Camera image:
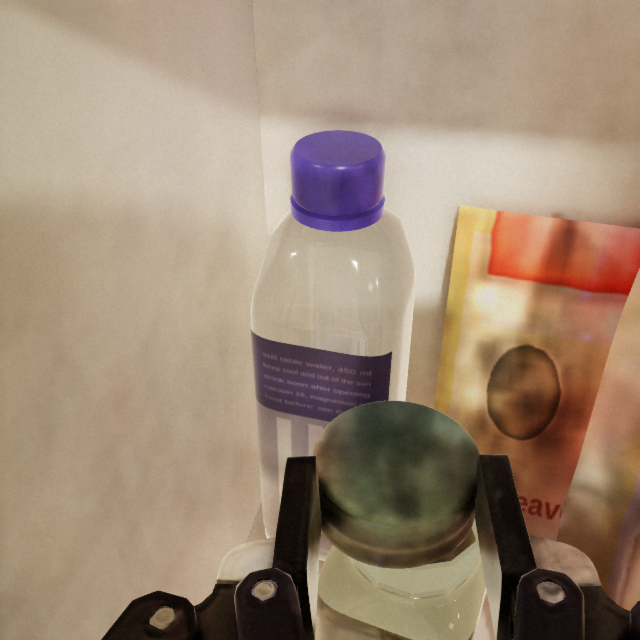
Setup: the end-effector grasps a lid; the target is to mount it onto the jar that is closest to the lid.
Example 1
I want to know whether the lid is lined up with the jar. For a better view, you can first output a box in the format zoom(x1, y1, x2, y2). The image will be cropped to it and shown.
zoom(260, 270, 630, 640)
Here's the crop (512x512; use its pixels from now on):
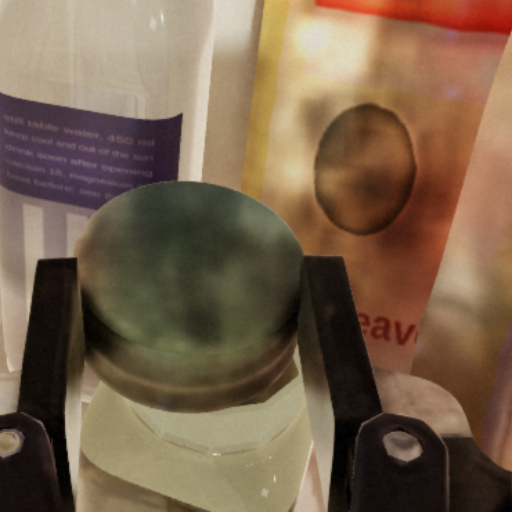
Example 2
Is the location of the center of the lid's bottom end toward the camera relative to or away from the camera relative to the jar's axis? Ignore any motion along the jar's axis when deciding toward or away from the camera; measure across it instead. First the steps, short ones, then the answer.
Lower end at (183, 314), jar at (215, 330)
Gap along the axis ≈ 6.5 mm
Pushed straight on, it lands at (182, 335)
Its miss has a component of 9.9 px toward the camera
Scale that way ≈ 4.03 px/mm
Offset = 9.9 / 4.03 = 2.5 mm
So: Toward
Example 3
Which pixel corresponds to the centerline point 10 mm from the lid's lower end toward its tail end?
(186, 278)
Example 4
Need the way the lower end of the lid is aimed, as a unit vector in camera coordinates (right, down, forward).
[0.02, 0.82, 0.57]
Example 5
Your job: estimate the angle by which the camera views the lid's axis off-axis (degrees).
41
